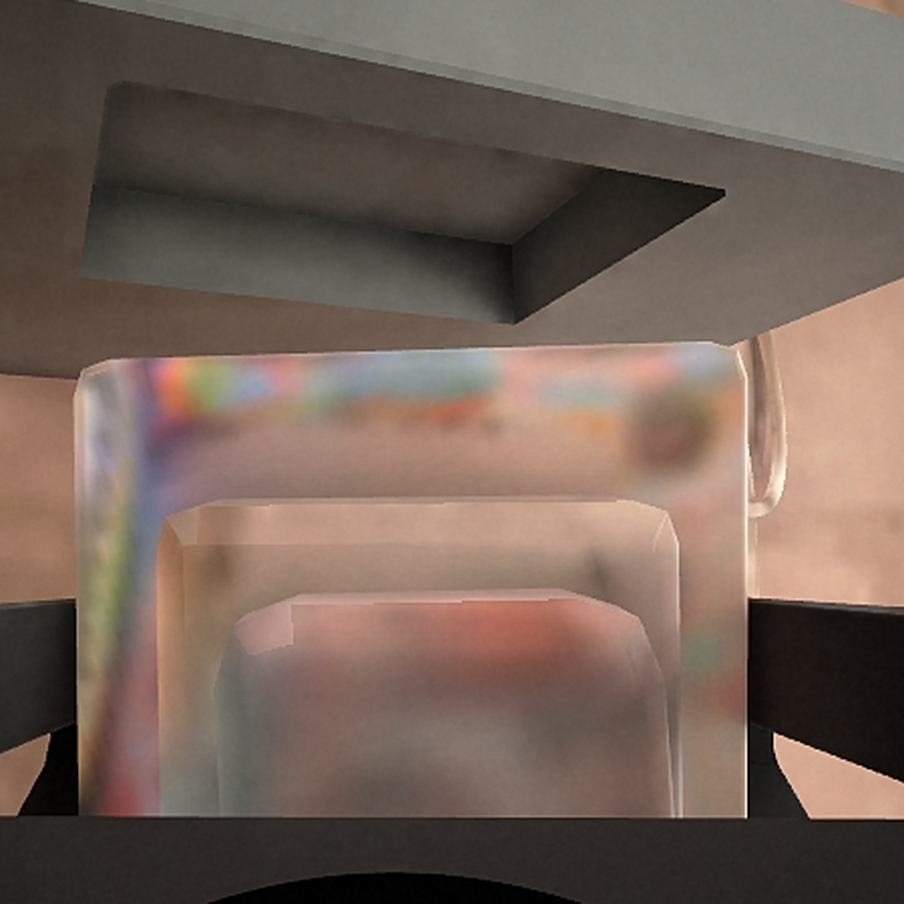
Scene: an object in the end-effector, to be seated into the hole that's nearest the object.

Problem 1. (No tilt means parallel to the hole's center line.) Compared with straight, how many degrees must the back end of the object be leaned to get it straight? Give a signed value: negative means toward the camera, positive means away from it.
-9.8°
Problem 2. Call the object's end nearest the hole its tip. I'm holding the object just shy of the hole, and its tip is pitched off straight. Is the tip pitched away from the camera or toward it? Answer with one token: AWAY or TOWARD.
TOWARD
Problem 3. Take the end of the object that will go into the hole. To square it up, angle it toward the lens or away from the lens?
Away from the lens
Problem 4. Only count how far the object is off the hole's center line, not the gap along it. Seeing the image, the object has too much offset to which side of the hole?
The right
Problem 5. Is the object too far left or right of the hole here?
right
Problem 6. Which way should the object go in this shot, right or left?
It should go left.
